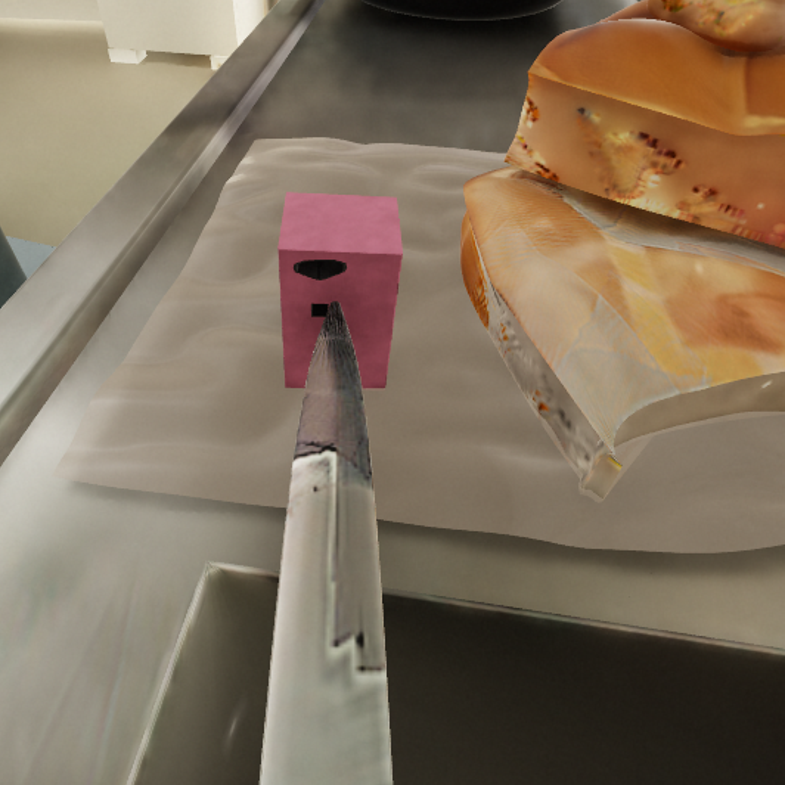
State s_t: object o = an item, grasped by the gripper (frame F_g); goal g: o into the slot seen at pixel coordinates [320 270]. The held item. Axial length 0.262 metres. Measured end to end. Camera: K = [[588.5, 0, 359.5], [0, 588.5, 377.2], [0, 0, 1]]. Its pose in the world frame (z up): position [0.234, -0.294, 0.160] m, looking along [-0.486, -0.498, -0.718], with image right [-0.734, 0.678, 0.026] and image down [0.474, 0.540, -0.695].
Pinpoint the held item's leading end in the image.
(335, 303)
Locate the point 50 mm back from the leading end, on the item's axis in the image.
(332, 422)
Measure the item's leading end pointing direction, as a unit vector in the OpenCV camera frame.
[-0.02, -0.65, 0.76]
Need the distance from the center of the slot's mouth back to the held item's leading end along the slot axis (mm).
7.3 mm
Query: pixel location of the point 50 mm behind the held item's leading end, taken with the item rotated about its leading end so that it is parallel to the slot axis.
(331, 435)
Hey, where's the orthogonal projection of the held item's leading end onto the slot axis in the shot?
(319, 285)
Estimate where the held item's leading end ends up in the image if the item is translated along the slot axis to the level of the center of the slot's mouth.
(335, 288)
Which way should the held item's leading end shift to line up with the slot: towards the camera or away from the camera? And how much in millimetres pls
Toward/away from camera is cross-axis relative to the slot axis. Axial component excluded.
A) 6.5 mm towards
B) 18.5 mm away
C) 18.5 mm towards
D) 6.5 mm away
A
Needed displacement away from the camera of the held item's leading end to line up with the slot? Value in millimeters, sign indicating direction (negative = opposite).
-6.5
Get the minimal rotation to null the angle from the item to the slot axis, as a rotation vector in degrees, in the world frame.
[-4, 3, 0]
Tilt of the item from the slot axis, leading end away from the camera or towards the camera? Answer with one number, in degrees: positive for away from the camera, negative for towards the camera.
5.2
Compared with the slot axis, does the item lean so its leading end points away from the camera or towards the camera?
away
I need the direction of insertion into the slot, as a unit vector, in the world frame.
[-0.67, -0.74, 0.00]
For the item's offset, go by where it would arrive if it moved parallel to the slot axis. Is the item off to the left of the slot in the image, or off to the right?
It's off to the right.
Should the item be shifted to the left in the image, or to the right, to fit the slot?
It should be shifted to the left.
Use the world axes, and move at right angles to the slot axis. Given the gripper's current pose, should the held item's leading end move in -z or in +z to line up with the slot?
+z
